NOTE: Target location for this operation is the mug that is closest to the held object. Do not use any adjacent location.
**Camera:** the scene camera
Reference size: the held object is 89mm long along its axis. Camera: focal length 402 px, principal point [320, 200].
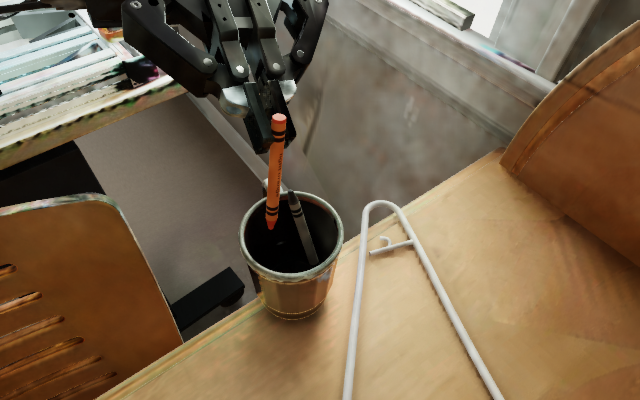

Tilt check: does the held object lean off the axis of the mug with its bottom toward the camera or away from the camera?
Toward
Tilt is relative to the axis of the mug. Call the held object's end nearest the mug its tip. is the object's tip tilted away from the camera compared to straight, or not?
no
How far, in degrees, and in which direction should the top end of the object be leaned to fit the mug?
7° to the left
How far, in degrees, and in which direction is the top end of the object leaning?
7° to the right
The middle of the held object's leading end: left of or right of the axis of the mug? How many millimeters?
14 mm left
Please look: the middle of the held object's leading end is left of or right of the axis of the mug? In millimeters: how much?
14 mm left
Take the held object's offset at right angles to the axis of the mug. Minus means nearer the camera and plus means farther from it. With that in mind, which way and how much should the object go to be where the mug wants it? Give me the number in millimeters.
-2 mm
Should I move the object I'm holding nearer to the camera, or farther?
I should move it nearer.
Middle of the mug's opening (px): [291, 230]
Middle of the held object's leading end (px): [270, 228]
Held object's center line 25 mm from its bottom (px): [272, 202]
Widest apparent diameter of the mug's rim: 96 px
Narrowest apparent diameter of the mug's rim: 79 px
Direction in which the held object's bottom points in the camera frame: [-0.13, 0.74, 0.66]
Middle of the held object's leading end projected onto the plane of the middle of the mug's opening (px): [270, 229]
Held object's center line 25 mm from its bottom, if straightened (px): [268, 206]
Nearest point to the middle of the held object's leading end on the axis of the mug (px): [291, 229]
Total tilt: 11°
